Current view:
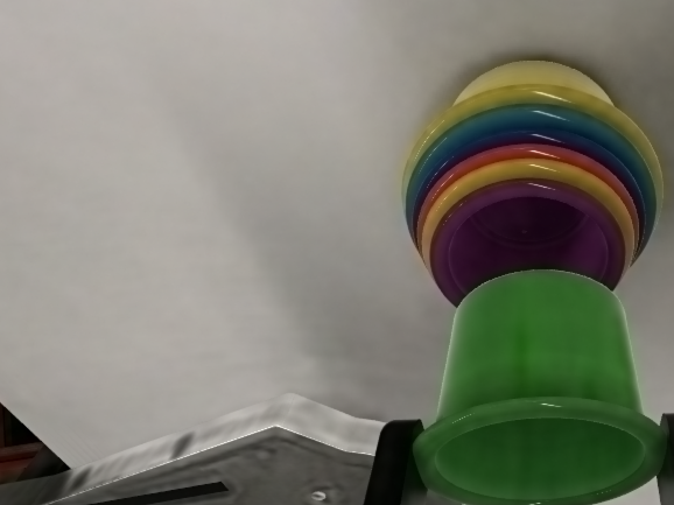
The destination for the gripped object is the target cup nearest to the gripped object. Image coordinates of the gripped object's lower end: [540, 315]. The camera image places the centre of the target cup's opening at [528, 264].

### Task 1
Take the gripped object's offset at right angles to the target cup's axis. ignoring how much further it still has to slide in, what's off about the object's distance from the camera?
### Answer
it's too close
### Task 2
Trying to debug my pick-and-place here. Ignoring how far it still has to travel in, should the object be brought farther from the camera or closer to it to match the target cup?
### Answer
Farther
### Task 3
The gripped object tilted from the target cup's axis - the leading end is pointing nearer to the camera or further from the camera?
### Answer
nearer
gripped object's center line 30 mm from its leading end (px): [541, 435]
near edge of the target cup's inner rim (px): [528, 197]
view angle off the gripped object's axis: 57.2°
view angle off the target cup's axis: 42.5°
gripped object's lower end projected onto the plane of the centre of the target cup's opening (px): [539, 259]
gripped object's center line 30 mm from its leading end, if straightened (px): [542, 422]
